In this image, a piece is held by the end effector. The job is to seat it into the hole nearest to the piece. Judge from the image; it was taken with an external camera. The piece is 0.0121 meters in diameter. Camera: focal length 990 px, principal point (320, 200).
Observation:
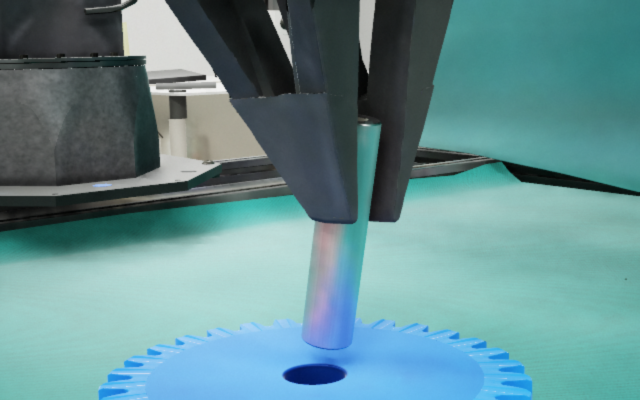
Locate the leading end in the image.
(326, 339)
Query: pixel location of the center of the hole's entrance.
(314, 373)
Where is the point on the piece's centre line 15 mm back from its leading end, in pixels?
(334, 280)
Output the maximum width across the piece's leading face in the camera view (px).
51
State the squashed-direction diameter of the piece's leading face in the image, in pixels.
20
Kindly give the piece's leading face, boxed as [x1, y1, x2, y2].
[301, 329, 352, 350]
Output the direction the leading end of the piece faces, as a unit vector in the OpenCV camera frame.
[-0.12, 0.96, 0.26]
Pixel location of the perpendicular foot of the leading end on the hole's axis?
(314, 349)
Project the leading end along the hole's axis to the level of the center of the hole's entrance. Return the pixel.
(327, 362)
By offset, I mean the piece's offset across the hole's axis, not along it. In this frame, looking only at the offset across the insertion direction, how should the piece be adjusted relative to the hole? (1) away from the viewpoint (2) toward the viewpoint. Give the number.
2
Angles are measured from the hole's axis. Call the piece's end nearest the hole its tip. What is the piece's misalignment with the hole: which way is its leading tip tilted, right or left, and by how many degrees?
Left, 8 degrees
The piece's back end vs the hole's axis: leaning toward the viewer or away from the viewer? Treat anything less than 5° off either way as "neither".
toward
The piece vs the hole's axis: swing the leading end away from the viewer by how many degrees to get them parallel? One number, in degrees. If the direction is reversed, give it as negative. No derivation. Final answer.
-7
